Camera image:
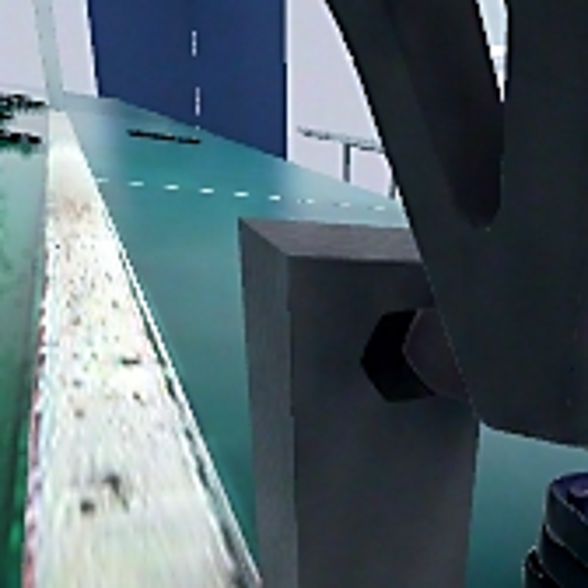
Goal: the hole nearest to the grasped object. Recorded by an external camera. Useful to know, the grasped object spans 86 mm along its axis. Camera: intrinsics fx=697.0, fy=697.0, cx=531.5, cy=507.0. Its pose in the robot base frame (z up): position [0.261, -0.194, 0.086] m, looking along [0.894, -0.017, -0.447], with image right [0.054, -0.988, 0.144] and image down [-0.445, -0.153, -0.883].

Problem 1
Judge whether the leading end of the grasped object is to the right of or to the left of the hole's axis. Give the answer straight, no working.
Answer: right
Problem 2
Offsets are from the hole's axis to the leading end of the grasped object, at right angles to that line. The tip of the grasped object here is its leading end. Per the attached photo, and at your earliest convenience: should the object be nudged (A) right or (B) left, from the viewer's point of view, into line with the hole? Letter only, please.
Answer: B
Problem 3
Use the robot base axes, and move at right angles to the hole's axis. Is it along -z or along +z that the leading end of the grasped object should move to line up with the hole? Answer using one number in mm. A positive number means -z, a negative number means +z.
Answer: 1.8
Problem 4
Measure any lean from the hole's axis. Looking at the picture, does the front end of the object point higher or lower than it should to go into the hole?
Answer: lower
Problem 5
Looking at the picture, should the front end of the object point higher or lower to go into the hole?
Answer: higher
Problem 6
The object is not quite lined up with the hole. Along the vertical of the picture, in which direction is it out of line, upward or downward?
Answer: Upward
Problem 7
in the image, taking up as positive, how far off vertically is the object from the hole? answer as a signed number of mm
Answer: +1.3 mm
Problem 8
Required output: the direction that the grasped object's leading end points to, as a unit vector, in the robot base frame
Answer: [0.81, 0.55, -0.17]
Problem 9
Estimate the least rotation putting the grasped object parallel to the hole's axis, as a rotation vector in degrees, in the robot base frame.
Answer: [6, -8, -1]
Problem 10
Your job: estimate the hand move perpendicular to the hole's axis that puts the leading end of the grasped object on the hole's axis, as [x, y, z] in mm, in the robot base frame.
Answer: [-1.5, 2.2, -1.8]
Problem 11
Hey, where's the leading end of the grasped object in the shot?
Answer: (436, 344)
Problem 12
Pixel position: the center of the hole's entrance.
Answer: (409, 356)
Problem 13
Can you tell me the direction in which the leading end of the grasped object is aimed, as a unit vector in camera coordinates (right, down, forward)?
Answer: [-0.53, -0.29, 0.80]
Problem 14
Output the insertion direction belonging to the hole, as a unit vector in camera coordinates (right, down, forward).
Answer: [-0.50, -0.45, 0.74]
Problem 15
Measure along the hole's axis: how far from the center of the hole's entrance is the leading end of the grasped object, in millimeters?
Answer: 1.3 mm
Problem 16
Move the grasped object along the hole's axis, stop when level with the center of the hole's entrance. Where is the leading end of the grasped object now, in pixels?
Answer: (431, 341)
